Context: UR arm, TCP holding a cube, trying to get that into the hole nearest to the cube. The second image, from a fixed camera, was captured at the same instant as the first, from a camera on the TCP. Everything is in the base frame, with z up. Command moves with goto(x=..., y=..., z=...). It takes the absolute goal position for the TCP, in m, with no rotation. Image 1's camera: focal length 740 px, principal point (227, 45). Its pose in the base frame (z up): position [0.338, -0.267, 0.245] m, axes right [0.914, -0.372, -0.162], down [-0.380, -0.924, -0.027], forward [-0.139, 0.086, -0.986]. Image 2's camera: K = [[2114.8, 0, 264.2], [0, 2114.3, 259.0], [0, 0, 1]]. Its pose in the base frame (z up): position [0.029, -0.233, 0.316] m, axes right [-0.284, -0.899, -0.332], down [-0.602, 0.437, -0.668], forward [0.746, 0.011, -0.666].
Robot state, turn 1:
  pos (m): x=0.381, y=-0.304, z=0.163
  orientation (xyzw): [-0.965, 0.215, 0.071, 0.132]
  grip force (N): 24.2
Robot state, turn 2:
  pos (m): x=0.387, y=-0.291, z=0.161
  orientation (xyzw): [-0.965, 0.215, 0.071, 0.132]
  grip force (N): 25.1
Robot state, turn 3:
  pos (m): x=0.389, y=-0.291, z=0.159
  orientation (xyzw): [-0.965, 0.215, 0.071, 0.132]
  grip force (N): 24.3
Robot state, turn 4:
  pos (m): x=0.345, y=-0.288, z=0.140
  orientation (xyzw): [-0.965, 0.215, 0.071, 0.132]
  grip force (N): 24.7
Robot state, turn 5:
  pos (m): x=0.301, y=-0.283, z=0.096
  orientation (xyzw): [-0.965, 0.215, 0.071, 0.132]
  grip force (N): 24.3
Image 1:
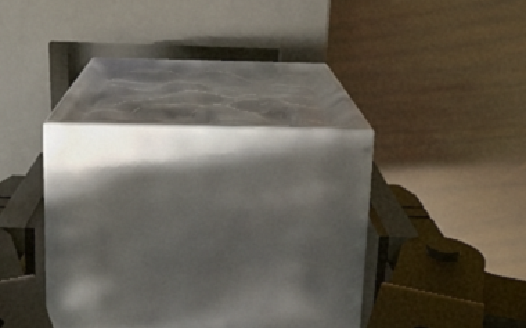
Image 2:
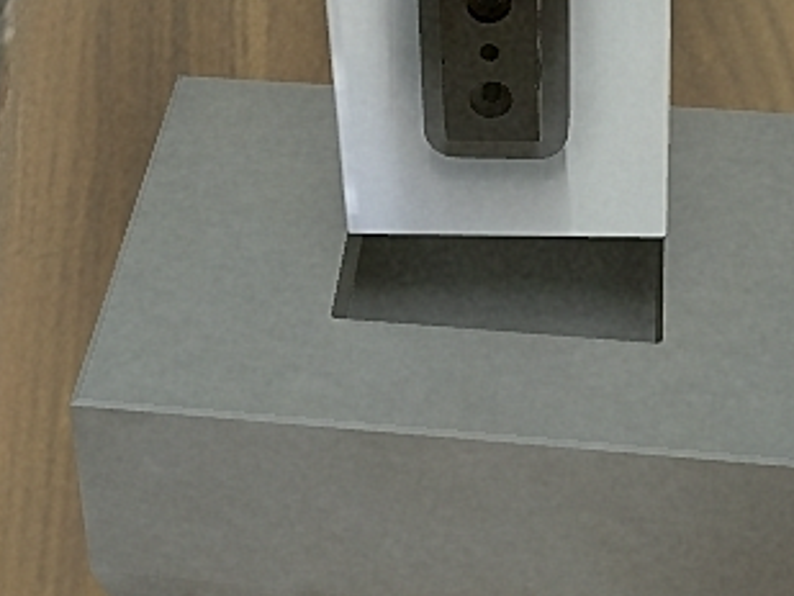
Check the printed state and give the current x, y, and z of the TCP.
x=0.301, y=-0.283, z=0.096
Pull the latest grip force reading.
24.3 N
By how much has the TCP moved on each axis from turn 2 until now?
x=-0.086, y=0.008, z=-0.065
